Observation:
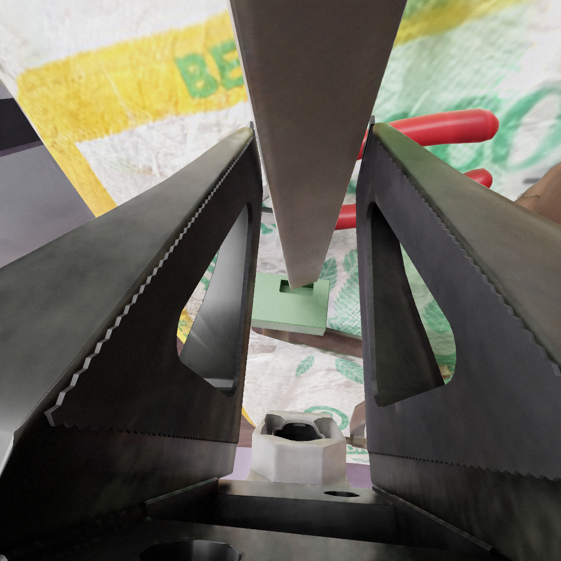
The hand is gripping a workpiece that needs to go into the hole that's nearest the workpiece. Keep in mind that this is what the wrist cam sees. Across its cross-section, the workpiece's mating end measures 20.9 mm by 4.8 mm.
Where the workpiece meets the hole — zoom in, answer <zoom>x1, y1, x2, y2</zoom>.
<zoom>240, 210, 360, 330</zoom>
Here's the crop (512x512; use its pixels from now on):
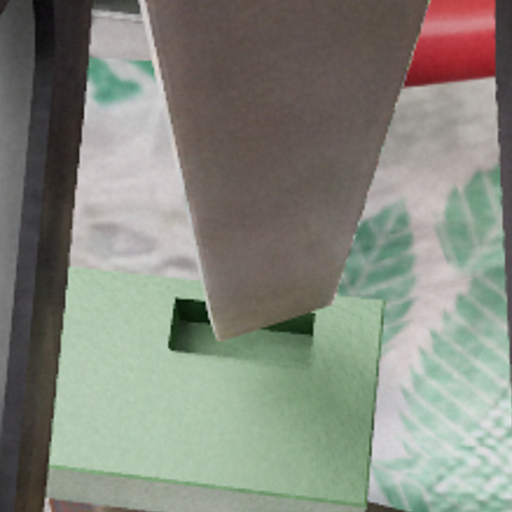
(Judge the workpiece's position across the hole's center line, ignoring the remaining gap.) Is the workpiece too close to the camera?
Yes.
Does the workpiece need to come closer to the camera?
No.
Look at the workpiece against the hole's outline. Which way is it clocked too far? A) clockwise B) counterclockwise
B
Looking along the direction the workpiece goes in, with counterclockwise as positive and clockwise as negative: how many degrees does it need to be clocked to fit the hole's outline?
-25°
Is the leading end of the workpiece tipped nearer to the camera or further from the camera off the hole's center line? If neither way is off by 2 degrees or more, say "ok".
further
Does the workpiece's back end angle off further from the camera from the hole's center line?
no
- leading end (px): (271, 311)
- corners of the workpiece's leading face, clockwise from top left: (209, 316), (325, 279), (334, 305), (217, 343)
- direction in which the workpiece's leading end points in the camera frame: [0.07, 0.22, 0.97]
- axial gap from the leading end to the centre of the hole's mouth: 24.6 mm
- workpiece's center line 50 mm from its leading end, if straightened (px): (275, 184)
